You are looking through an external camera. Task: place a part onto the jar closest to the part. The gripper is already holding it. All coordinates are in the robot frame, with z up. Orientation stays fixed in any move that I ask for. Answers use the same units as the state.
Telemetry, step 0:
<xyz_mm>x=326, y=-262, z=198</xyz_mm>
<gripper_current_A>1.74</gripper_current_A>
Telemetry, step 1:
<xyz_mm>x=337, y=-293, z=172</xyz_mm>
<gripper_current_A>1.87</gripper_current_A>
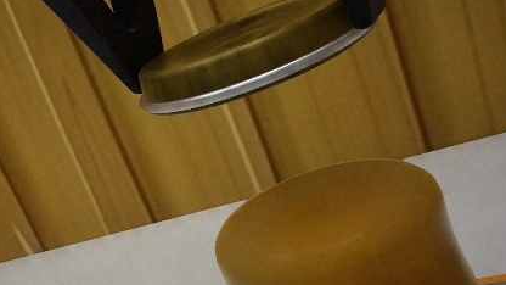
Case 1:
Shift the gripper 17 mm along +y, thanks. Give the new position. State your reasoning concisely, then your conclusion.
Now at x=337, y=-293, z=172
Move by x=0, y=17, z=0
x: 337 + 0 = 337
y: -293 + 17 = -276
z: 172 + 0 = 172
Answer: x=337, y=-276, z=172

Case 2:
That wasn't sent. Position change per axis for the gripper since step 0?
x=11, y=-31, z=-26

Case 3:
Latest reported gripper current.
1.87 A
